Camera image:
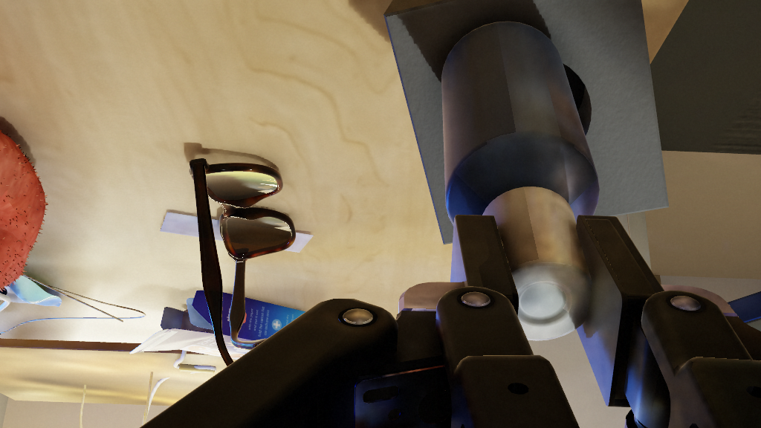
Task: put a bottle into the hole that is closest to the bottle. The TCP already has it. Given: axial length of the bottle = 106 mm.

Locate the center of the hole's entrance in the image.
(526, 115)
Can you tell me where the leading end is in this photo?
(501, 74)
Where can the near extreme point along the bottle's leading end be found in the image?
(501, 18)
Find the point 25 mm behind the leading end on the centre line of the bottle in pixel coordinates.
(509, 113)
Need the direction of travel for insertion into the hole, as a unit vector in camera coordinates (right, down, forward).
[0.14, -0.44, 0.89]
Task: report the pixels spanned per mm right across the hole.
3.3
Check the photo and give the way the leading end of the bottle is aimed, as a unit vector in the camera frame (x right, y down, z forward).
[0.03, -0.56, 0.83]
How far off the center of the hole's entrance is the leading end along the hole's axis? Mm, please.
3.8 mm
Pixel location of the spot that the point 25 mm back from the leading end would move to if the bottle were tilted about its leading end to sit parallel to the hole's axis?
(499, 100)
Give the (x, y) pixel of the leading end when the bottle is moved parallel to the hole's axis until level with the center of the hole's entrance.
(501, 70)
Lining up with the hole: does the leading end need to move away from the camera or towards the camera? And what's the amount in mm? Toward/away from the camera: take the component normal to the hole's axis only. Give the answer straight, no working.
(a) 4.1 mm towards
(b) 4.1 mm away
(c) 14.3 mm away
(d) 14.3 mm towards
c
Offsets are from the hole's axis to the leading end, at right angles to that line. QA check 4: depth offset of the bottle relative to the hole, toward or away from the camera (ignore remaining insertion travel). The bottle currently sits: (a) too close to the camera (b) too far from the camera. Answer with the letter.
a
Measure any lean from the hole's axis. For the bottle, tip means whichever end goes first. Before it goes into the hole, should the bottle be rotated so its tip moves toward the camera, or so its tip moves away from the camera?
It should be rotated so its tip moves away from the camera.
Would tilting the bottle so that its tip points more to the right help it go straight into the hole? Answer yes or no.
yes
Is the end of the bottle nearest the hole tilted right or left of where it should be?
left
